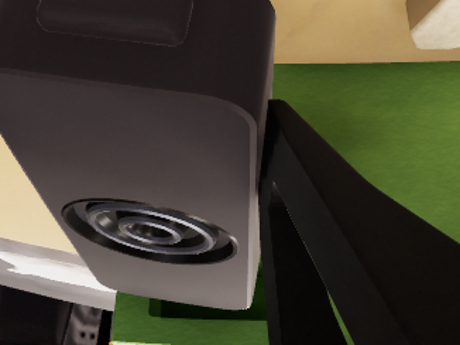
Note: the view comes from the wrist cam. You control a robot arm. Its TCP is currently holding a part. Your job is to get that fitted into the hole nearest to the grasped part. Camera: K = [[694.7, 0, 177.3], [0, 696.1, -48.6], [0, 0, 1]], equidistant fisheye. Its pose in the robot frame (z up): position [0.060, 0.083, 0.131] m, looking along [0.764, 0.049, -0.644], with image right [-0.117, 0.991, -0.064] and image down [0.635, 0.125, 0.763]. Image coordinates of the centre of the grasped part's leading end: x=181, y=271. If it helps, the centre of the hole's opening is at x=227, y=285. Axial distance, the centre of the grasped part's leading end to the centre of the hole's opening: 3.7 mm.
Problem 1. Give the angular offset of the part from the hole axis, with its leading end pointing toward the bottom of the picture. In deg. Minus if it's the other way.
1
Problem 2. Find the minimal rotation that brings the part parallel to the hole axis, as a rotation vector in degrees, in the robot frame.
[0, 1, -1]
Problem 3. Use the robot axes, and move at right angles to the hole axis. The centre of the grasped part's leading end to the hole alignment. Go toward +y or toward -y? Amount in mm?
13.4 mm +y
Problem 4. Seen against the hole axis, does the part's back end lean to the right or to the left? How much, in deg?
1° left
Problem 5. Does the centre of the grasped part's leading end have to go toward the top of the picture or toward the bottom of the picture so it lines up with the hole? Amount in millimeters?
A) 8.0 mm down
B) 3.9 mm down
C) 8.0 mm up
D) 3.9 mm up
B
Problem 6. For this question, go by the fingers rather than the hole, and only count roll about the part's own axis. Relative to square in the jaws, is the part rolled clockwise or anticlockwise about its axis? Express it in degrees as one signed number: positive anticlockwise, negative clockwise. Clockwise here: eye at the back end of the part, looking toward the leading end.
-10
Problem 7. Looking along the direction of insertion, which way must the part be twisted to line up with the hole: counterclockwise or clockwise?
counterclockwise
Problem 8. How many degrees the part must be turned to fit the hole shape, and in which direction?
7° counterclockwise
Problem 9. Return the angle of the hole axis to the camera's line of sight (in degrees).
13
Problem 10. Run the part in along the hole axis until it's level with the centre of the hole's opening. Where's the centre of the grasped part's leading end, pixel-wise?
x=182, y=274
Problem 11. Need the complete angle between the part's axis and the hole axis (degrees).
1
